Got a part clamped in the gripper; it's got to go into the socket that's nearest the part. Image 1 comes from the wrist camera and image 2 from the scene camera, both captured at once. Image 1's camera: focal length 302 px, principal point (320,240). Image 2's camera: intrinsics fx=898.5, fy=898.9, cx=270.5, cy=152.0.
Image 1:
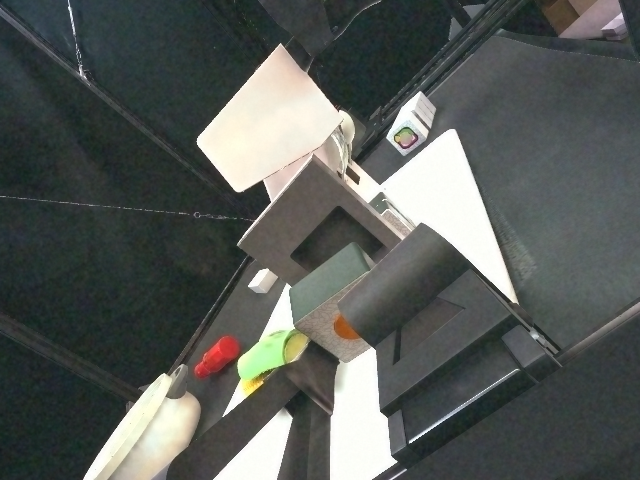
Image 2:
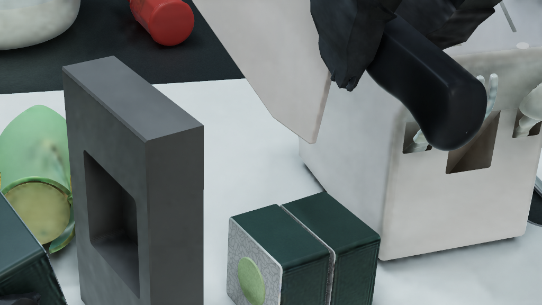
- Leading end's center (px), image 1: (343,286)
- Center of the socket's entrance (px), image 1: (340,254)
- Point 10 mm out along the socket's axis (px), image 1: (340,262)
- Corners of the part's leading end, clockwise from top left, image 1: (286,288), (353,238), (395,285), (334,327)
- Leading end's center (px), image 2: (36,250)
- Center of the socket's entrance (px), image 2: (111,223)
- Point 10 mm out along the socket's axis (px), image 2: (82,232)
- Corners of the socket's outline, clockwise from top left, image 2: (82,147), (136,200), (140,300), (89,242)
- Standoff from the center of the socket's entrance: 24 mm
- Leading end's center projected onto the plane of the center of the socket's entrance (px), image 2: (107,227)
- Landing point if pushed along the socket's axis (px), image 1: (340,262)
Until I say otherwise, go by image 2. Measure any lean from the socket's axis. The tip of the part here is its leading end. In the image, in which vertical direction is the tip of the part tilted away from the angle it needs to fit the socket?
Up
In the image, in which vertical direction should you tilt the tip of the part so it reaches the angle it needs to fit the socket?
Down
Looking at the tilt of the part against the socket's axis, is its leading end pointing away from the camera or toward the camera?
Toward
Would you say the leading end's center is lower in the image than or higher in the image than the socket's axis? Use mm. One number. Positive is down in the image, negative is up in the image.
1
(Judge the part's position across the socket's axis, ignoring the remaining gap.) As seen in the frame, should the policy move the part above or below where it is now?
Above
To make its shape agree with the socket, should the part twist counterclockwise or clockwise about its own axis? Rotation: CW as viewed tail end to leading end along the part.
Counterclockwise
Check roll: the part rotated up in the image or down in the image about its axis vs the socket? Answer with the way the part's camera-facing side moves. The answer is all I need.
Down
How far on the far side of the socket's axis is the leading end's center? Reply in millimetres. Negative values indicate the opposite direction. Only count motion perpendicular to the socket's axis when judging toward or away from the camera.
5
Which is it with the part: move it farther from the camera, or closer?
Move it closer to the camera, 5 mm.
